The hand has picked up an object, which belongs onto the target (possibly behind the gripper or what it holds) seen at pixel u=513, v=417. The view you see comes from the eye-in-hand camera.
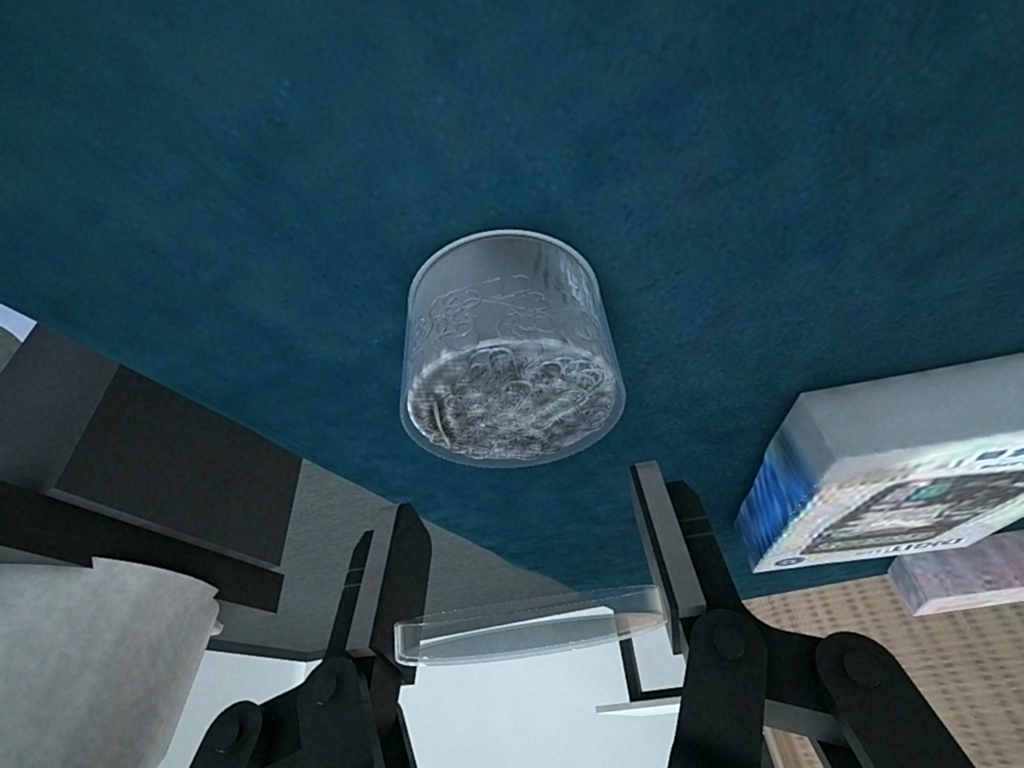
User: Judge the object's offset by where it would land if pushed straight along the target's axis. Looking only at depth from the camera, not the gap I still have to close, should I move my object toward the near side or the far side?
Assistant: Toward the near side.
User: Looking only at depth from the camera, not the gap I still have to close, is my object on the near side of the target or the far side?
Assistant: It's on the far side.
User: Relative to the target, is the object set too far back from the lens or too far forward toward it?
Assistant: Too far back from the lens, 13.3 mm.
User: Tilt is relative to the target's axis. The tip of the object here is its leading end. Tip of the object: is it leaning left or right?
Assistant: Left.
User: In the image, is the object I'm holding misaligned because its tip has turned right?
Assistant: No
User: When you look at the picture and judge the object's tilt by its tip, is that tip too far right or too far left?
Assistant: The tip is too far left.
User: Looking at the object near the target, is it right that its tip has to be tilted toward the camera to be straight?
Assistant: No
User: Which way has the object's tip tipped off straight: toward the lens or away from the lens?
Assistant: Toward the lens, by 15°.
